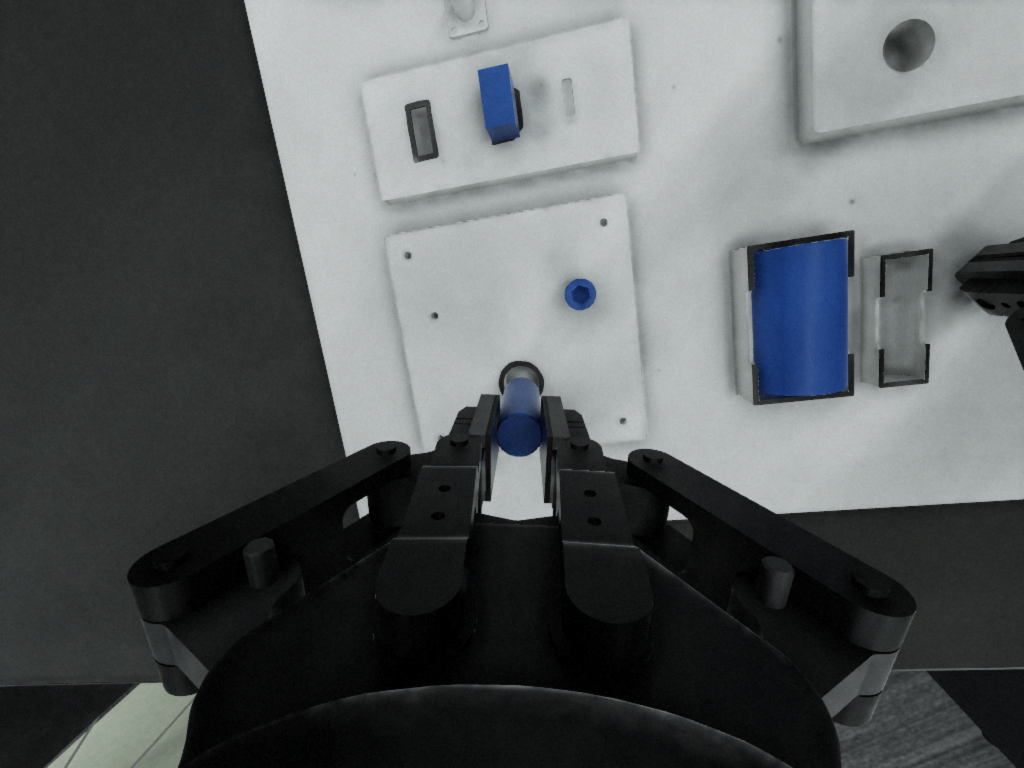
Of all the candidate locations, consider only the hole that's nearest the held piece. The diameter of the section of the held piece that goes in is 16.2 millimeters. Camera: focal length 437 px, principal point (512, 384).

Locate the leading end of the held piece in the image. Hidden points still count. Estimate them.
(521, 394)

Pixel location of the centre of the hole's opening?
(521, 383)

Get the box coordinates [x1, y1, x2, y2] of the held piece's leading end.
[503, 377, 539, 411]

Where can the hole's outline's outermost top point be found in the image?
(521, 365)

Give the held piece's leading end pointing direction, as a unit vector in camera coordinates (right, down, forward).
[0.04, -0.25, 0.97]

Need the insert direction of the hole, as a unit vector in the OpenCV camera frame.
[0.14, -0.20, 0.97]

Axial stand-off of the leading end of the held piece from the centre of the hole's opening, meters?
Unclear from nearly end-on: about 0.0010 to 0.0230 m. A side view would settle it.

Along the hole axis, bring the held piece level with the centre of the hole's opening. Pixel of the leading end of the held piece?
(524, 388)

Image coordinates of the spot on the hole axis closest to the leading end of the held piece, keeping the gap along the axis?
(518, 389)

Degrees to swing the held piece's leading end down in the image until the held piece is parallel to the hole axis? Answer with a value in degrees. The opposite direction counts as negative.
3

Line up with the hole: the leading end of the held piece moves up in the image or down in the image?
Up

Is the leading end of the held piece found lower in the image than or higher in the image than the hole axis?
Lower
